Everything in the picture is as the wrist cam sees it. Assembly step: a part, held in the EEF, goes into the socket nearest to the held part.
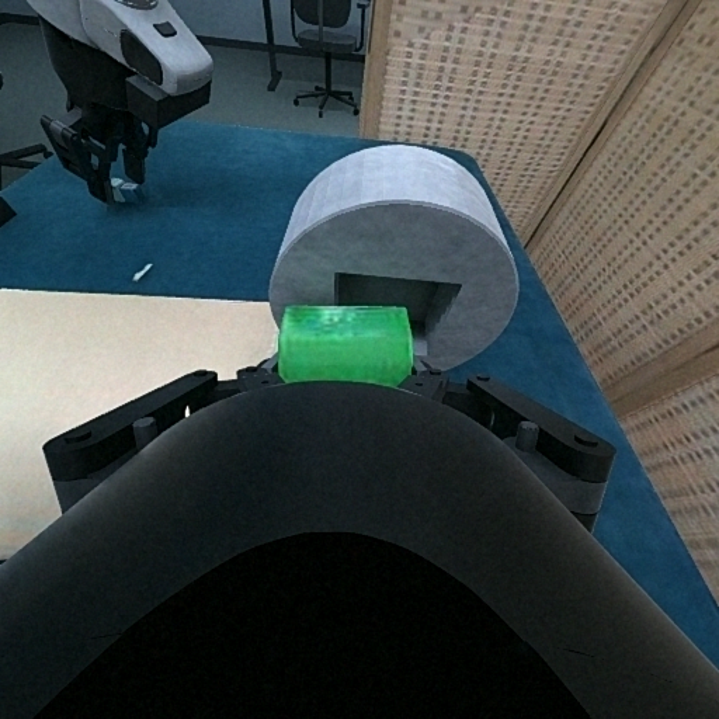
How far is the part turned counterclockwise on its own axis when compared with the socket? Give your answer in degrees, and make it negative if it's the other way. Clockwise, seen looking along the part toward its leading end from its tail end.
3

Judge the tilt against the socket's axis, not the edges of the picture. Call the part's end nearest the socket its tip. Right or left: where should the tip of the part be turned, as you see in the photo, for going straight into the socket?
right

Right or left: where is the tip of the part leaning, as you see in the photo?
left

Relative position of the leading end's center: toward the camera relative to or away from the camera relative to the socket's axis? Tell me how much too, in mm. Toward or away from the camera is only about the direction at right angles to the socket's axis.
away, 13.6 mm

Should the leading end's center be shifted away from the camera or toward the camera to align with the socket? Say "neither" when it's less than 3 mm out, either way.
toward

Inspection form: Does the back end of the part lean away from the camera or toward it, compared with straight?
The back end leans 9° toward the camera.
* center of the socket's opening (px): (388, 320)
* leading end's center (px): (346, 347)
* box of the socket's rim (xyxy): [333, 271, 462, 356]
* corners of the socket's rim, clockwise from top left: (334, 271), (462, 284), (428, 356), (333, 347)
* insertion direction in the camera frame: [0.05, -0.82, 0.57]
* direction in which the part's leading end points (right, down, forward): [-0.02, -0.72, 0.70]
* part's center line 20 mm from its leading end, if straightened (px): (344, 376)
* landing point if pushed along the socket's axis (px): (347, 334)
